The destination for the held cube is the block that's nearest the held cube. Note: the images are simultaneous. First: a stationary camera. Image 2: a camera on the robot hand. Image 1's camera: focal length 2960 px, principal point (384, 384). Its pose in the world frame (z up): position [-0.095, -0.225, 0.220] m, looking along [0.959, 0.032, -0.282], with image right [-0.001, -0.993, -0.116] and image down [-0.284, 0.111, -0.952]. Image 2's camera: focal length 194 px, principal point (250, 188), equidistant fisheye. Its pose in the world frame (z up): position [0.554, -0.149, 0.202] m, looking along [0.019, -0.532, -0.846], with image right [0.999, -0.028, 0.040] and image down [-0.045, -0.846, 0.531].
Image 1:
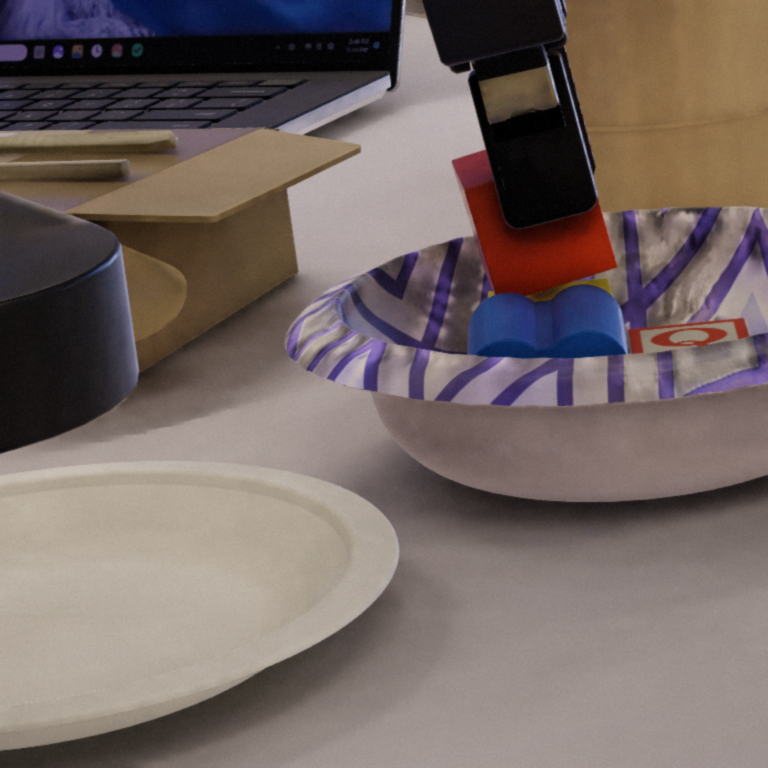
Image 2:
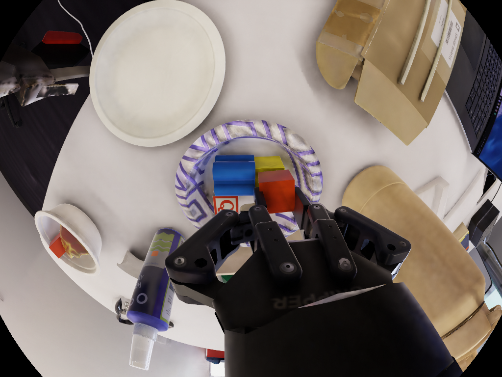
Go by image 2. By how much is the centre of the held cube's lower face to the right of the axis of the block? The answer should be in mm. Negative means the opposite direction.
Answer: 3.7

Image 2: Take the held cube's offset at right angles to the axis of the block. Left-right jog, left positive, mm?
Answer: 3.7 mm

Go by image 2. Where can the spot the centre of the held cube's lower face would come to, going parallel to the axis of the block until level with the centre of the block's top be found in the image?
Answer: (273, 181)

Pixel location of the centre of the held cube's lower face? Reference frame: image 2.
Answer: (274, 185)

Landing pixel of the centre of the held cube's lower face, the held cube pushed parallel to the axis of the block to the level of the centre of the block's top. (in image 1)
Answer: (552, 294)

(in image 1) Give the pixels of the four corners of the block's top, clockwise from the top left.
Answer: (486, 290), (608, 276), (617, 308), (491, 322)

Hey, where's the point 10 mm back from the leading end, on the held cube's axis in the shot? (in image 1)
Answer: (538, 230)

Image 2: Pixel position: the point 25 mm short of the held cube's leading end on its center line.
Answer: (277, 195)

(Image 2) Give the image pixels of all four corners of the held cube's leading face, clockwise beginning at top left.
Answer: (258, 172), (288, 169), (289, 197), (260, 200)

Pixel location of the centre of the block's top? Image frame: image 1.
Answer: (550, 299)

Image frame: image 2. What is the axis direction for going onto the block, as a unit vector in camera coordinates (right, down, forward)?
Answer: [-0.04, -0.53, 0.85]

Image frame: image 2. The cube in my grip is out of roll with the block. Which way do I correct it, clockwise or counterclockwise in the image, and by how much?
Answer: Clockwise, by 4.4°.

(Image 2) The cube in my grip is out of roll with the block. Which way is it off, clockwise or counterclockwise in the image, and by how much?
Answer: Counterclockwise, by 4.4°.

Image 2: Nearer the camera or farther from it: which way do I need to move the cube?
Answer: Nearer the camera.

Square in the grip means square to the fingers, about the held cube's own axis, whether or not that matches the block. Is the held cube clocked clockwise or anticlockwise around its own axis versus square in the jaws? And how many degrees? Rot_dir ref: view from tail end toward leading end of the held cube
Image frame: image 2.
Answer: anticlockwise, 6.9°

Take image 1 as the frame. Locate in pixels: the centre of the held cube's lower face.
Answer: (550, 269)

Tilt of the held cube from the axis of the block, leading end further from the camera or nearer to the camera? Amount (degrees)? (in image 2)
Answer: further, 10.5°

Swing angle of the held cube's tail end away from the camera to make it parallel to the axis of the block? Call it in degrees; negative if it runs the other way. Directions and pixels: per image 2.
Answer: 10.5

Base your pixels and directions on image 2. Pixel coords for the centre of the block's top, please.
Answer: (269, 181)

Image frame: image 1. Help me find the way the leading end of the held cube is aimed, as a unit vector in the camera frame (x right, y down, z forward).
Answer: [0.29, 0.90, 0.32]
